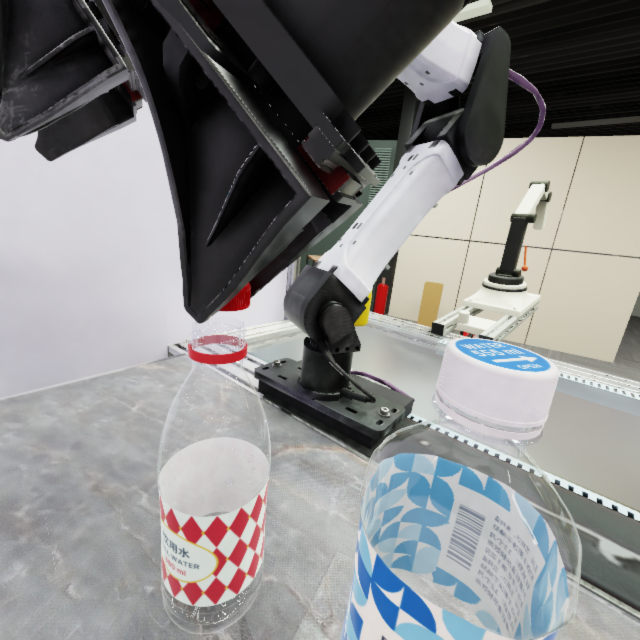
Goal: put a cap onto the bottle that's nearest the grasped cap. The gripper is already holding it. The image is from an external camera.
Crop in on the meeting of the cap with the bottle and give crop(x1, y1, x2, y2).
crop(160, 260, 260, 360)
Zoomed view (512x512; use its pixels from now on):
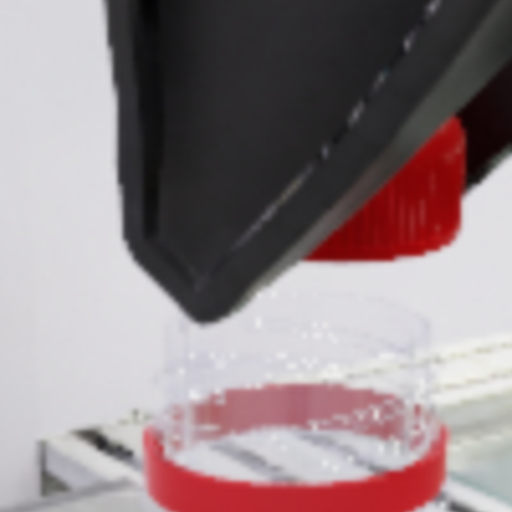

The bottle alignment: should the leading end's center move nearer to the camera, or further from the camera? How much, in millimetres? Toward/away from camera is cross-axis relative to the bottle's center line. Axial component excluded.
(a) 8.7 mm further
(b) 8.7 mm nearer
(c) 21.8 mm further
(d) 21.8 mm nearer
b

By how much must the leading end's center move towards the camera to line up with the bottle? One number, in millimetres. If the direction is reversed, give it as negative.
8.7

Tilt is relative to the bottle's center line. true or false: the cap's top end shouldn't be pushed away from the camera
false

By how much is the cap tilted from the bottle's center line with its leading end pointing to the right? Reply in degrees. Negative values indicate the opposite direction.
-2

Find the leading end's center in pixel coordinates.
(313, 217)

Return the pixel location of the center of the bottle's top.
(301, 324)

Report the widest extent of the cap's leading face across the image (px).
304

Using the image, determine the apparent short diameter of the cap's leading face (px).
86

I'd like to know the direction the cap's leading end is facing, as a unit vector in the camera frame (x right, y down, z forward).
[-0.15, 0.94, 0.31]

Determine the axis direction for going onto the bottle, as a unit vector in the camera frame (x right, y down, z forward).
[-0.10, 0.96, 0.27]

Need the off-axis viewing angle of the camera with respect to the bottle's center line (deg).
73

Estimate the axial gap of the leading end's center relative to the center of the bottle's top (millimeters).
8.4

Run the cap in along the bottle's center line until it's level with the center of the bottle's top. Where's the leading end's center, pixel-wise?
(311, 299)
